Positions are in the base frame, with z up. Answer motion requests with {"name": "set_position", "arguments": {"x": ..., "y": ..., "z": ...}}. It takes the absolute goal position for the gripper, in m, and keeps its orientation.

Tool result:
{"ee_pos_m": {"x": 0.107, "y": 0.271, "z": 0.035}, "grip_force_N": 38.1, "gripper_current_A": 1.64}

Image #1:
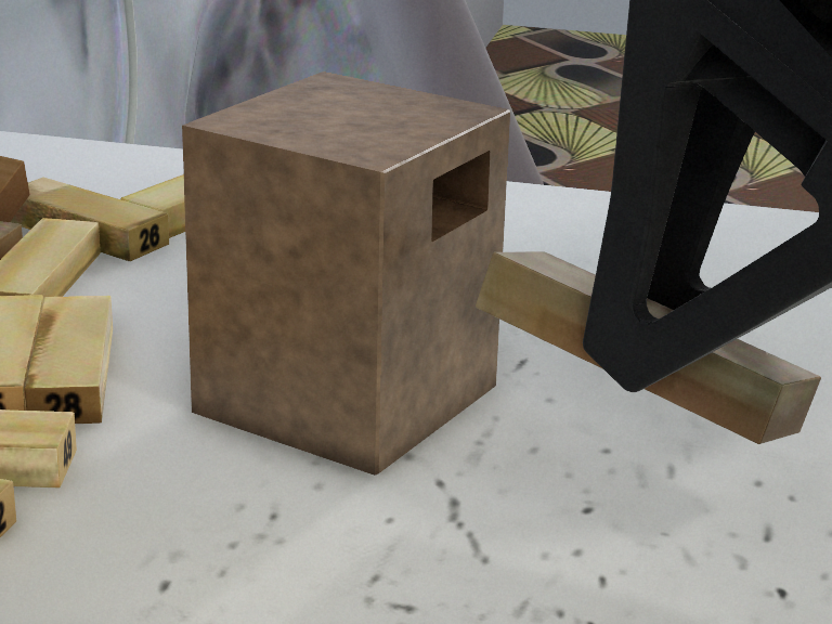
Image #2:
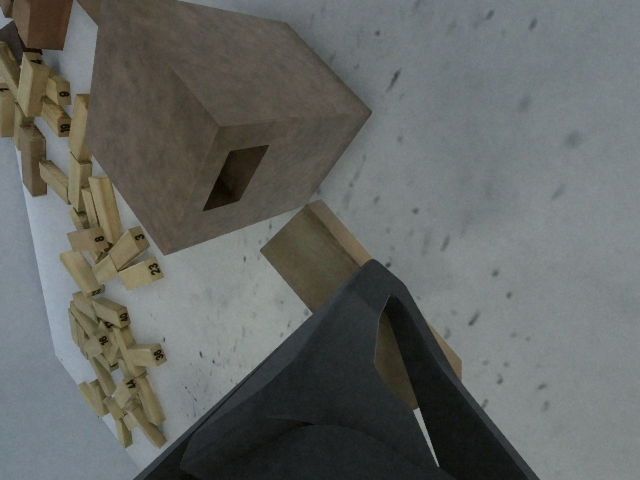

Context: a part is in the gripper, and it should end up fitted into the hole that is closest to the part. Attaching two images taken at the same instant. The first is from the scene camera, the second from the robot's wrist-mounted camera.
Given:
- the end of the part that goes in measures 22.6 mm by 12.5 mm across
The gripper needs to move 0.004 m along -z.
{"name": "set_position", "arguments": {"x": 0.107, "y": 0.271, "z": 0.031}}
